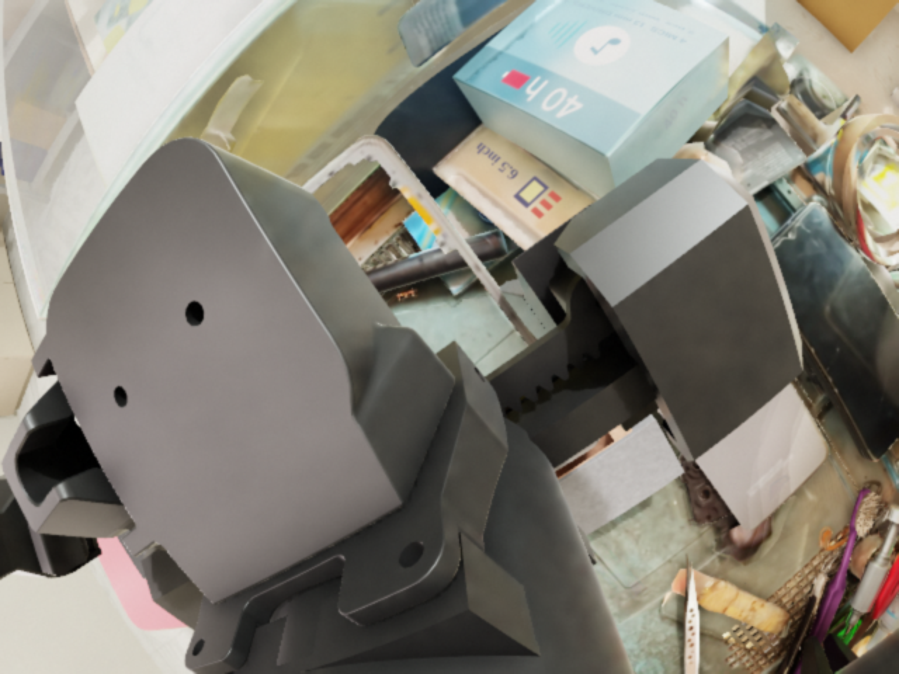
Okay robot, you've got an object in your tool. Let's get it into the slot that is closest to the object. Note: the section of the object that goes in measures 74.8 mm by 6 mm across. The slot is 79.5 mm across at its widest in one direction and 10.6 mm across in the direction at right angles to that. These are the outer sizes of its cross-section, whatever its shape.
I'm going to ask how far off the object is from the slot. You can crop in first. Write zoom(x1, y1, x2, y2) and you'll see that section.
zoom(260, 274, 660, 674)
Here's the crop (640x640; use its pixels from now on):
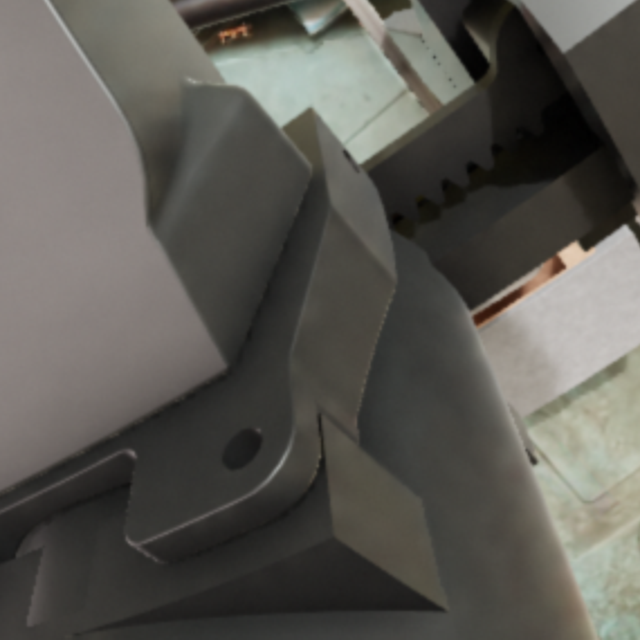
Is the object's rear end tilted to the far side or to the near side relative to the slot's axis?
near side
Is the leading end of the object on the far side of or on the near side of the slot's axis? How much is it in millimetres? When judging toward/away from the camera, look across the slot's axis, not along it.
far side, 0.2 mm
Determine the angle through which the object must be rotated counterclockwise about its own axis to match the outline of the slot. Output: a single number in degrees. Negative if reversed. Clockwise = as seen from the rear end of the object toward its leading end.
+1
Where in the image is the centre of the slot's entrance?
(448, 331)
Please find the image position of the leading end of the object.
(442, 327)
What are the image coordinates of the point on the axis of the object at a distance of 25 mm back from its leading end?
(397, 276)
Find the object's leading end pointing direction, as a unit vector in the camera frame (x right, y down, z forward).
[0.60, 0.73, 0.34]
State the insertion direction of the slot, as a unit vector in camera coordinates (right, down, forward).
[0.60, 0.75, 0.28]
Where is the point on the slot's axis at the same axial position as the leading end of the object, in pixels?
(444, 326)
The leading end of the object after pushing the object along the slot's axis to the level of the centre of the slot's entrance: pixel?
(446, 331)
